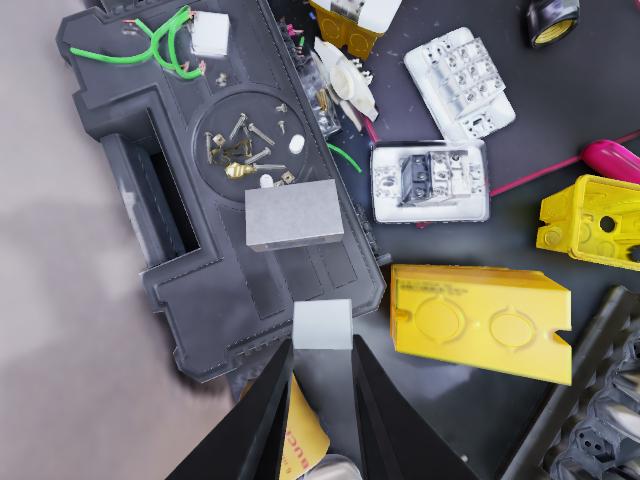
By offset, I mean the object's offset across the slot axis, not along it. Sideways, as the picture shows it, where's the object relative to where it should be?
Too far right
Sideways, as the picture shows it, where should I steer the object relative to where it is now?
Further left
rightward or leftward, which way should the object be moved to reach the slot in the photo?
leftward
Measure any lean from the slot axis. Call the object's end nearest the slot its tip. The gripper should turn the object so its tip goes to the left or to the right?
So the tip goes to the left.
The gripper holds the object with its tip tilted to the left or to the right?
The tip is tilted to the right.
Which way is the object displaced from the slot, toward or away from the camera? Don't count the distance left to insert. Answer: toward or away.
toward
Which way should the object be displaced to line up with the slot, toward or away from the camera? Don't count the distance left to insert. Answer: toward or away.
away
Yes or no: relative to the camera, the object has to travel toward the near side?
No
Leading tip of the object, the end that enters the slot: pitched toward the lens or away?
Away
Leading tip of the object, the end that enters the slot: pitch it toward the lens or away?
Toward the lens
